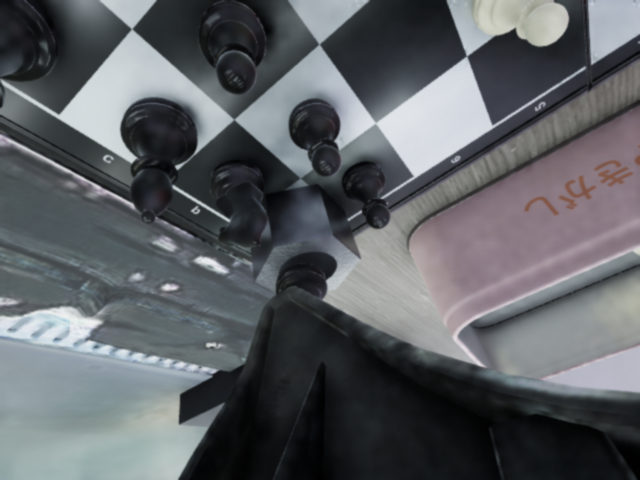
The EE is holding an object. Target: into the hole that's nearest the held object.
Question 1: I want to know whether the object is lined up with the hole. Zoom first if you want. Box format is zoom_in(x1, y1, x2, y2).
zoom_in(200, 190, 360, 350)
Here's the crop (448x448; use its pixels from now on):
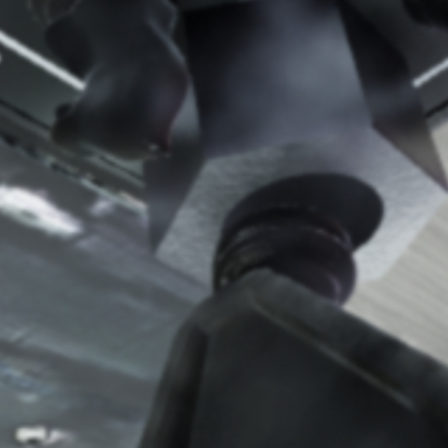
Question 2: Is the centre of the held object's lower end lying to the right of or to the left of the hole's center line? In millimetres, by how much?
3.4 mm left
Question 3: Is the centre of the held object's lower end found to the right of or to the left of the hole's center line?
Left
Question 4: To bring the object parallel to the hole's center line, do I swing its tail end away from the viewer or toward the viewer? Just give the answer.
Away
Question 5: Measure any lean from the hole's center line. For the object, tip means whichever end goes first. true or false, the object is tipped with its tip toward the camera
false
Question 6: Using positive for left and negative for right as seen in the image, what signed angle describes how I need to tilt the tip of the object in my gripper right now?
4°
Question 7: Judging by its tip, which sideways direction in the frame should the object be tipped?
Left
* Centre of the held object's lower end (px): (282, 252)
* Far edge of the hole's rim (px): (311, 268)
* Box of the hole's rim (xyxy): [221, 172, 384, 272]
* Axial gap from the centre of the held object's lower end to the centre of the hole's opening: 3.5 mm
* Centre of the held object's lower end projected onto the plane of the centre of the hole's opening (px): (277, 229)
